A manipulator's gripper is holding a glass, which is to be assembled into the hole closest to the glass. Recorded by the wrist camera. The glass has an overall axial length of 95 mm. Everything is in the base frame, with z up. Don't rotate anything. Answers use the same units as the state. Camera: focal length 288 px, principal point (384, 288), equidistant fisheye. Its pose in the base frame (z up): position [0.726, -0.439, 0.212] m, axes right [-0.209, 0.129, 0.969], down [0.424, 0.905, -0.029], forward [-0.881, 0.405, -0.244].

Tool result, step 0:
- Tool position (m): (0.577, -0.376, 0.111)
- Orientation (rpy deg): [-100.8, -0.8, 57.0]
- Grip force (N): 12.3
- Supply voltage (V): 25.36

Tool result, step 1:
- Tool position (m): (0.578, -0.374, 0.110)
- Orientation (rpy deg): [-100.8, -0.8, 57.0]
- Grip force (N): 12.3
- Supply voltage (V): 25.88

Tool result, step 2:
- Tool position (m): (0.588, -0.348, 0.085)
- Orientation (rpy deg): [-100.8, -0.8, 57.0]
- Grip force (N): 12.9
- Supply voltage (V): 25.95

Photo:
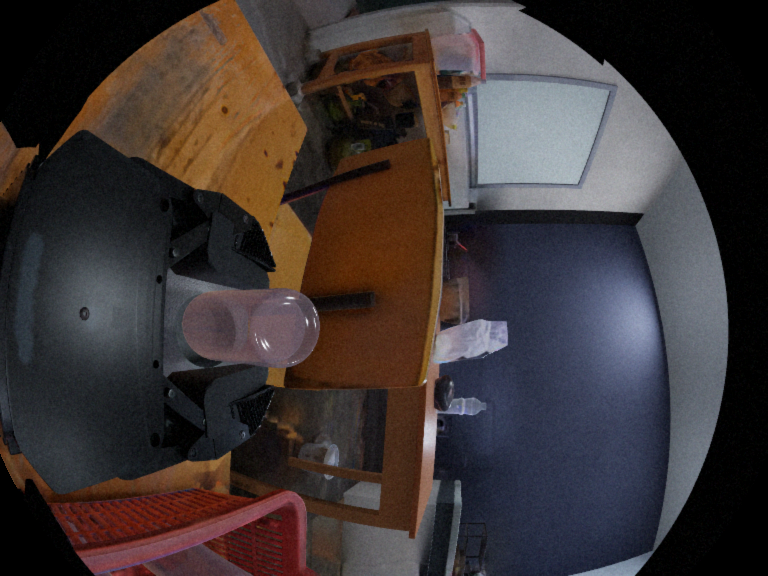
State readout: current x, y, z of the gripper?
(0.588, -0.348, 0.085)

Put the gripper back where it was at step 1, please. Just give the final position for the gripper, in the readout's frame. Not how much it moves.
(0.578, -0.374, 0.110)

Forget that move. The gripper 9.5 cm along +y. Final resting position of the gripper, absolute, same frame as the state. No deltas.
(0.588, -0.253, 0.085)

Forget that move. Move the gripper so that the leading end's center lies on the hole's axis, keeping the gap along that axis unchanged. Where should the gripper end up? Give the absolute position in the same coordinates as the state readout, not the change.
(0.591, -0.343, 0.085)

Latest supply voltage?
25.95 V
